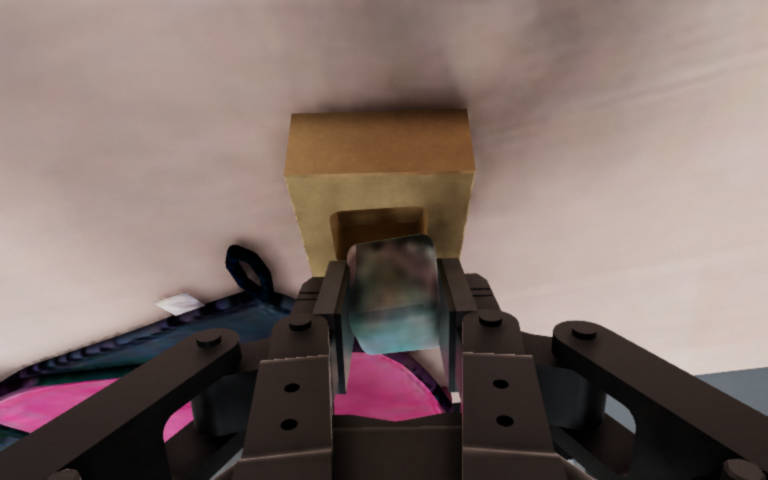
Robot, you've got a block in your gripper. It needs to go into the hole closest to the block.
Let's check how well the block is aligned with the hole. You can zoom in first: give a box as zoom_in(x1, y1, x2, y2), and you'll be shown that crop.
zoom_in(290, 150, 500, 360)
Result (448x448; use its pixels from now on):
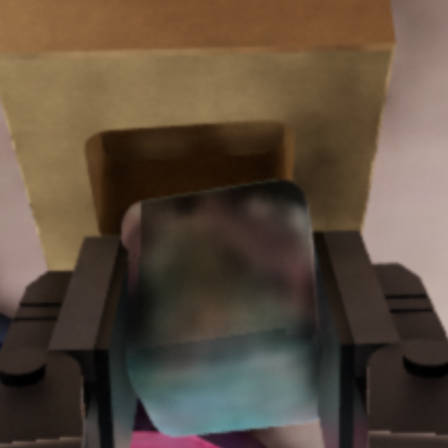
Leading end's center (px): (224, 233)
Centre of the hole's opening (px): (191, 186)
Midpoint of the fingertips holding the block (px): (223, 317)
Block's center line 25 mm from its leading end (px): (227, 392)
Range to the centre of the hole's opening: 15.6 cm
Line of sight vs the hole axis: 56°
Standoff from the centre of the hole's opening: 2.9 mm
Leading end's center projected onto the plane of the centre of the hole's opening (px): (223, 216)
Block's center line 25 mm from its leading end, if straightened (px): (228, 396)
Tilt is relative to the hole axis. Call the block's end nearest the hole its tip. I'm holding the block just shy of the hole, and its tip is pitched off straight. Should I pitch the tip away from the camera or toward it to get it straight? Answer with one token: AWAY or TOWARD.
TOWARD
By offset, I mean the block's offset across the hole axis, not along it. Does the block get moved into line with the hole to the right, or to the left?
left
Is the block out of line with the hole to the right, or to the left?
right
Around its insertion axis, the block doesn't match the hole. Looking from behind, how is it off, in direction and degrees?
Counter-clockwise by 9°
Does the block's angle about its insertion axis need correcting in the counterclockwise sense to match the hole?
No.
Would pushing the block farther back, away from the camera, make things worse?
Yes
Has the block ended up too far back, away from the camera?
Yes
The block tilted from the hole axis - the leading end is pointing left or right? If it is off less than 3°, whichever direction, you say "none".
none
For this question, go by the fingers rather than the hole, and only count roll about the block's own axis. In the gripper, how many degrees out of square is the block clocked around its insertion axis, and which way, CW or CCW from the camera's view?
9° CCW
